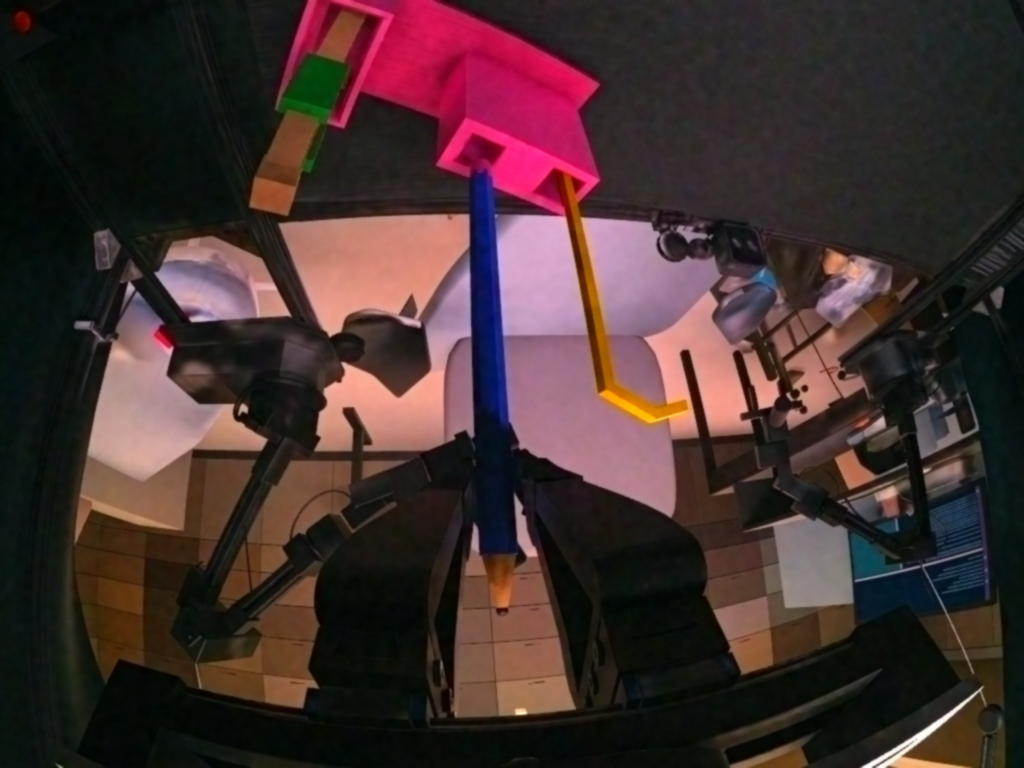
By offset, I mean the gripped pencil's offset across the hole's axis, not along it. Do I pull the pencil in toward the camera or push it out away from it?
Pull it in toward the camera, 1.9 mm.
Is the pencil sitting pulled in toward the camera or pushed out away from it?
Pushed out away from the camera, 1.9 mm.
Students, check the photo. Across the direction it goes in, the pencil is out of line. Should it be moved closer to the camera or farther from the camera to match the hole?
Closer
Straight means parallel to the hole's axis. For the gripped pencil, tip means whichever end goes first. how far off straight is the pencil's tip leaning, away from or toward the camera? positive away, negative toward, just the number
+4°
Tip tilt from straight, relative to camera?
4° away from the camera.
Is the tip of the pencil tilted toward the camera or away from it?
away
